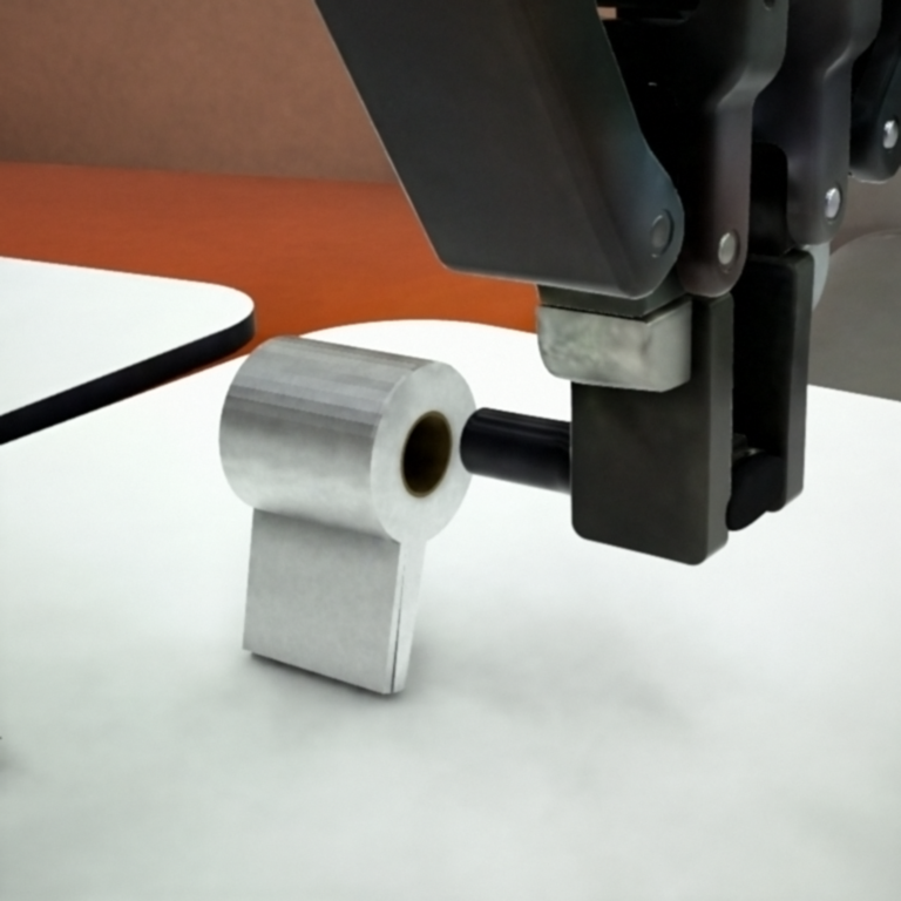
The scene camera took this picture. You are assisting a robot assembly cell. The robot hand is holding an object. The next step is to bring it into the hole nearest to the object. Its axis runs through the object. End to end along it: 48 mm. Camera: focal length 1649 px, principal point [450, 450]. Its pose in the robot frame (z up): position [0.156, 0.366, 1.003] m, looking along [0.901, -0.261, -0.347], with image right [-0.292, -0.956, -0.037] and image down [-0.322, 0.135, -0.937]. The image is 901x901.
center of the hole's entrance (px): [427, 454]
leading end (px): [478, 440]
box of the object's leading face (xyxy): [458, 406, 497, 474]
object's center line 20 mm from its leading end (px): [588, 462]
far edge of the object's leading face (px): [496, 444]
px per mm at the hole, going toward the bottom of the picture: 6.2
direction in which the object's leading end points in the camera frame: [-0.81, -0.16, 0.56]
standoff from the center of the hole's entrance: 11 mm
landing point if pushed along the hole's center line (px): [418, 428]
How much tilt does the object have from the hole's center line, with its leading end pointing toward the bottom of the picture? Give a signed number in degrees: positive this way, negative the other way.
0
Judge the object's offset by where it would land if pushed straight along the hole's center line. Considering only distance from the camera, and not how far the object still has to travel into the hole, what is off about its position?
It is too close to the camera
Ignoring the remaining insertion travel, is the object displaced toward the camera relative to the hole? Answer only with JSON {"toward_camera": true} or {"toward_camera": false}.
{"toward_camera": true}
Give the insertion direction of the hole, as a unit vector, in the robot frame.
[0.79, 0.62, 0.00]
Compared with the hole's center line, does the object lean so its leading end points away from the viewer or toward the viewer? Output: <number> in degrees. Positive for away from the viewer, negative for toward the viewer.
1
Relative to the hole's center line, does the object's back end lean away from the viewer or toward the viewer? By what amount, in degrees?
1 deg toward
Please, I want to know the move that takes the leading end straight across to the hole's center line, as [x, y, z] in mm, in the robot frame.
[1.1, -1.4, -5.0]
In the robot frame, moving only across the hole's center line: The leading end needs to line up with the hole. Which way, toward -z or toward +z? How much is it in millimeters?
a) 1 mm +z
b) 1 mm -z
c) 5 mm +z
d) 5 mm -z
d
